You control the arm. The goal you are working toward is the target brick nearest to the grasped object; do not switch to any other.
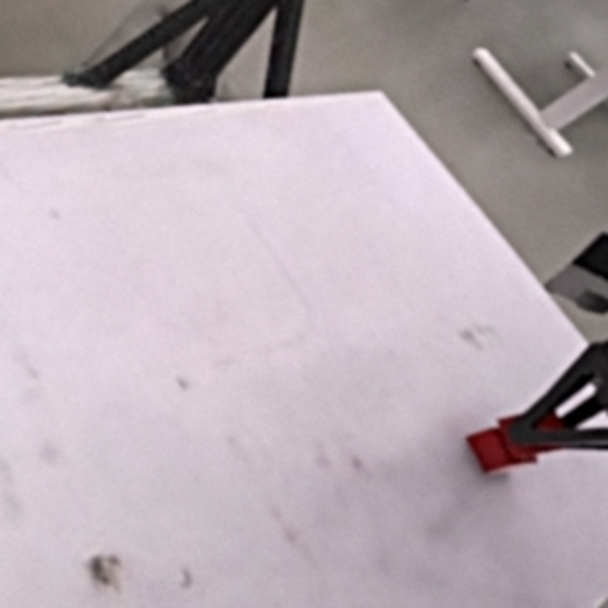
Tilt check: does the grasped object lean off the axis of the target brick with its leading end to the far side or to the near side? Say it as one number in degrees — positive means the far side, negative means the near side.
2.1
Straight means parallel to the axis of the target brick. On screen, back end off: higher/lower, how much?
Lower, 6.1°
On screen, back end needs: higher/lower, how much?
Higher, 6.1°
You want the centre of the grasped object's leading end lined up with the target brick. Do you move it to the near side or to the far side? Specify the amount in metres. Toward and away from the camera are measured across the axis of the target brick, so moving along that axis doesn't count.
Unclear from this view: somewhere between 0.0030 m to the far side and 0.0130 m to the far side. I'd look again from closer, or from another side.
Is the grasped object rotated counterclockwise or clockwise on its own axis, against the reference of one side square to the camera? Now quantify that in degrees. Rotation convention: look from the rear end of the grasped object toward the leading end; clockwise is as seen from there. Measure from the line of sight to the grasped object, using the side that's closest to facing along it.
Clockwise, 2.0 deg
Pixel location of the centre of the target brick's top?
[517, 444]
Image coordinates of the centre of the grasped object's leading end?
[517, 437]
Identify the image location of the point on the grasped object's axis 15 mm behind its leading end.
[542, 431]
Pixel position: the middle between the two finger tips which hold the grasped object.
[527, 437]
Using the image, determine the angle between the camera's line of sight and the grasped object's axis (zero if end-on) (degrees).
62.6 deg
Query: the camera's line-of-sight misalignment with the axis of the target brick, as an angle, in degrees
64.4 deg
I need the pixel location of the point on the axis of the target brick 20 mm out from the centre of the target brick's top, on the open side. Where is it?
[549, 434]
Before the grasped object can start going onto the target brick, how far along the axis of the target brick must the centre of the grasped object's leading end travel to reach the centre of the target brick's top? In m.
0.0046 m
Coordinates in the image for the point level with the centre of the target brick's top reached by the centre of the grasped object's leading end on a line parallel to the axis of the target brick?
[510, 439]
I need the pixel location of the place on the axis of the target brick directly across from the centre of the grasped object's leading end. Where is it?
[525, 441]
